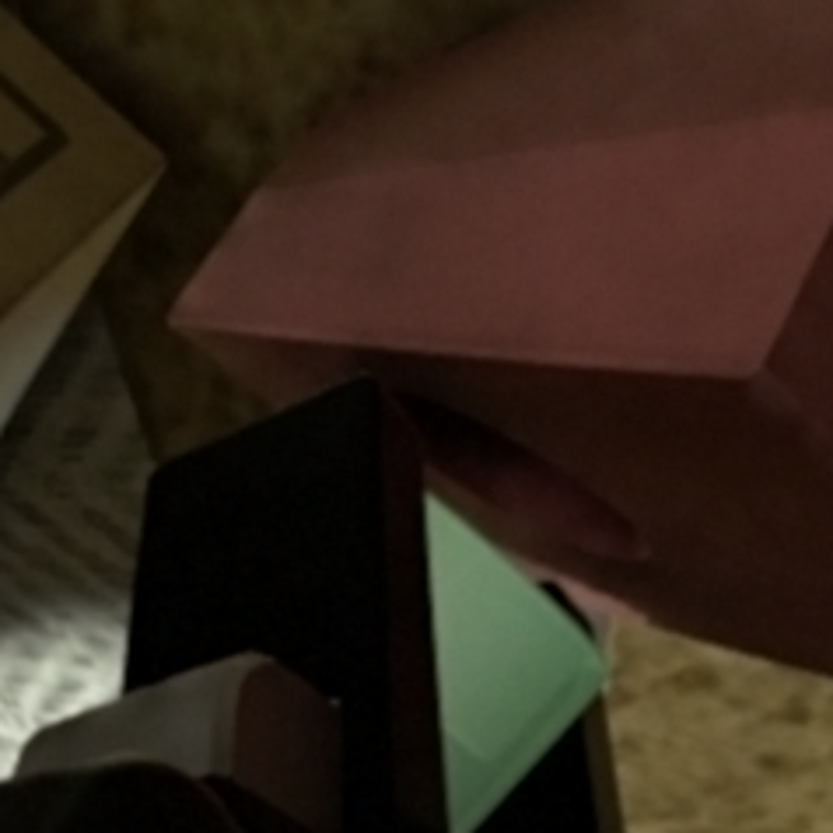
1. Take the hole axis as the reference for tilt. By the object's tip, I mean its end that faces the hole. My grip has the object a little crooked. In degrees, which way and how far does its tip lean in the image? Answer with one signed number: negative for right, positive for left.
-12.3°
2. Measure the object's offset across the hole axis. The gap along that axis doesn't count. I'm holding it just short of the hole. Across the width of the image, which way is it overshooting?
To the right.
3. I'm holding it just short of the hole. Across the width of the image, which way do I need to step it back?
To the left.
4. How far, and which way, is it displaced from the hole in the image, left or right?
3.4 mm right
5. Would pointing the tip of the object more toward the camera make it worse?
Yes
